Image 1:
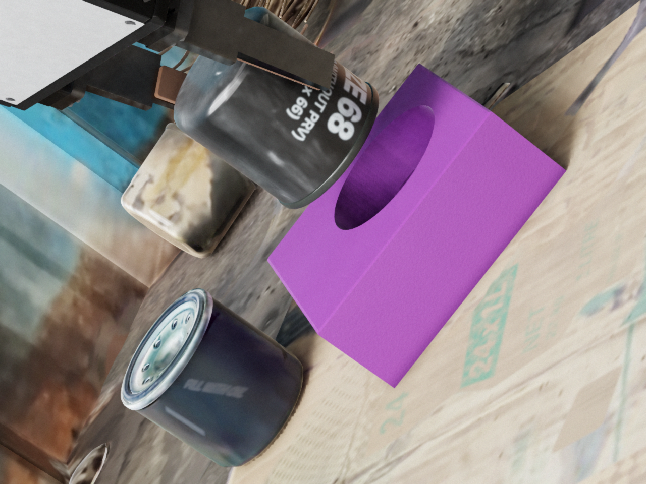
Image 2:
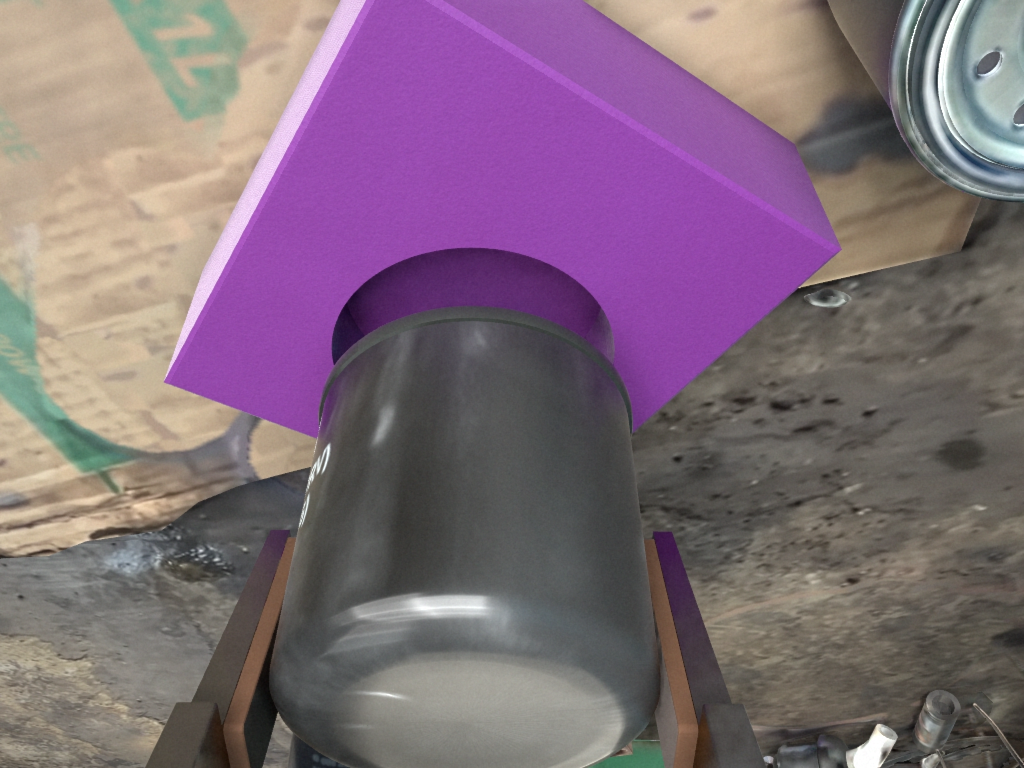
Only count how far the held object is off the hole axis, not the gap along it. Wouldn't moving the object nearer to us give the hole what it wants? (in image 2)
No
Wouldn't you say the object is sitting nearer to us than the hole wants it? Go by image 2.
Yes
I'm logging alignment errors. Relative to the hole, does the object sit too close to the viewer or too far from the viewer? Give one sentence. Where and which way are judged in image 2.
It sits too close to the viewer.
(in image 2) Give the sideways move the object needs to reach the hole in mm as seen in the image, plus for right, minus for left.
-0.9 mm
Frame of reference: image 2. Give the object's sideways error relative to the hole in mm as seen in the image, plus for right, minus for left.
+0.9 mm
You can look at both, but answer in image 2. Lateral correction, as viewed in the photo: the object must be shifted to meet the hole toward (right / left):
Left
